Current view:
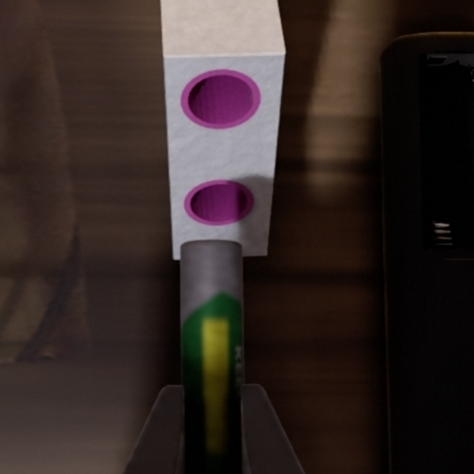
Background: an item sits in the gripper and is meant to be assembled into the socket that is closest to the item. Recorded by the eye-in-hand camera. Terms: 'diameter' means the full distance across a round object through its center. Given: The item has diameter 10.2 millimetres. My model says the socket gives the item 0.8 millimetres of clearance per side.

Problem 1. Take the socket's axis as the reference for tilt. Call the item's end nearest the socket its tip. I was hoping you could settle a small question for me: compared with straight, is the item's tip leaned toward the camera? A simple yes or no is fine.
Yes
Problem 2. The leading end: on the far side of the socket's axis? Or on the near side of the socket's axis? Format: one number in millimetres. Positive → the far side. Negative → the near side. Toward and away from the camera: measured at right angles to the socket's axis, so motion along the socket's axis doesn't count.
5
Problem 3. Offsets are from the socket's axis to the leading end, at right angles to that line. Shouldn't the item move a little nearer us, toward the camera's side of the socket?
Yes
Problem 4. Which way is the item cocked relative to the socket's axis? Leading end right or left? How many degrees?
4.2 deg right
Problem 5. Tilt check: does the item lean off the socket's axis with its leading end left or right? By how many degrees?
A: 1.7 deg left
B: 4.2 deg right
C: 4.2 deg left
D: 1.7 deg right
B
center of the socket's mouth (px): (220, 100)
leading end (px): (211, 242)
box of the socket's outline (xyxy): [187, 75, 253, 124]
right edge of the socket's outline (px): (253, 97)
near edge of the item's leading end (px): (208, 238)
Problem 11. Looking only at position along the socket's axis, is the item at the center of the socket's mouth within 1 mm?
no
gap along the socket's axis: 28 mm
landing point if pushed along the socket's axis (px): (201, 122)
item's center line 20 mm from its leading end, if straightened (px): (219, 345)
